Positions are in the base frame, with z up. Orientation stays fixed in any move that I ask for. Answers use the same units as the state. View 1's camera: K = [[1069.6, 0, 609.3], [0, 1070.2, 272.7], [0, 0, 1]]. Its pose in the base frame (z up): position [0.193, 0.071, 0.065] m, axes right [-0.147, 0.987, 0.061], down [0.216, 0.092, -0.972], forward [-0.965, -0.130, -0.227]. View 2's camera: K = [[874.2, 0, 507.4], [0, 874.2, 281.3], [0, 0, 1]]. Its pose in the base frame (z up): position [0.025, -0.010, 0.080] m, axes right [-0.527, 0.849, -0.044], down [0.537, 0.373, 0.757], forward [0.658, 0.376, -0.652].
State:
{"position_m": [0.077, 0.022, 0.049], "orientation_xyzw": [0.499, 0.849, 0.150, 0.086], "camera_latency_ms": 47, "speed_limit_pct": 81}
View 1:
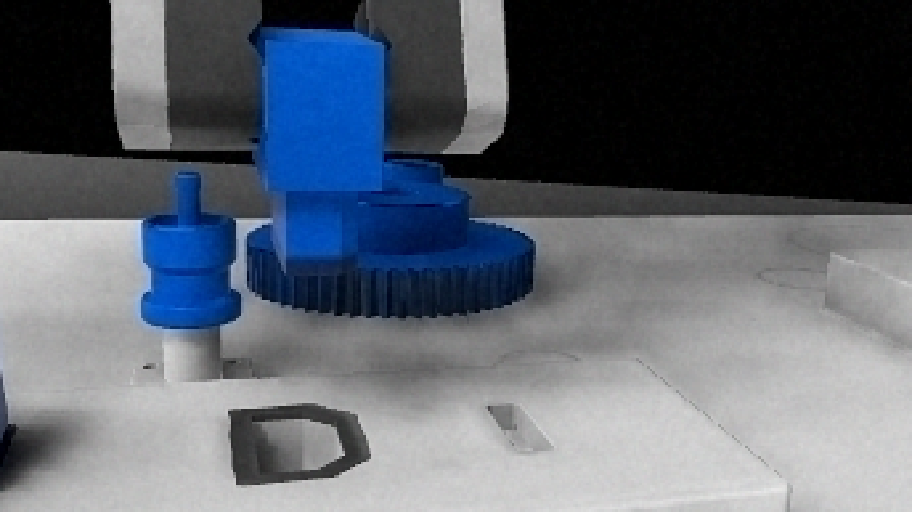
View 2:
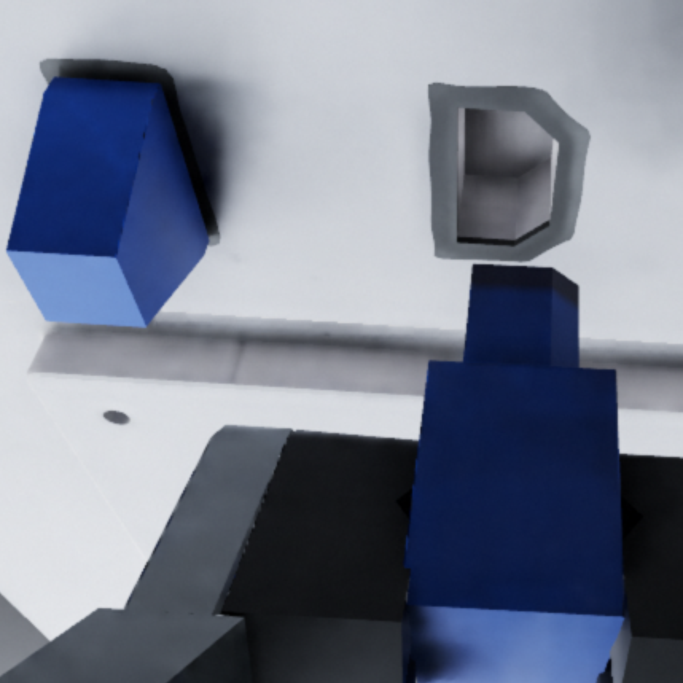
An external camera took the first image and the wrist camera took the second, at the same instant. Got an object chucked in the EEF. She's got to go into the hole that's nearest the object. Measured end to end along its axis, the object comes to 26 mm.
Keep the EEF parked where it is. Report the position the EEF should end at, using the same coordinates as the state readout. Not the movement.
[0.077, 0.022, 0.049]
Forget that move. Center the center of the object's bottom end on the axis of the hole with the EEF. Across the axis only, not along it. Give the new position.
[0.082, 0.022, 0.049]
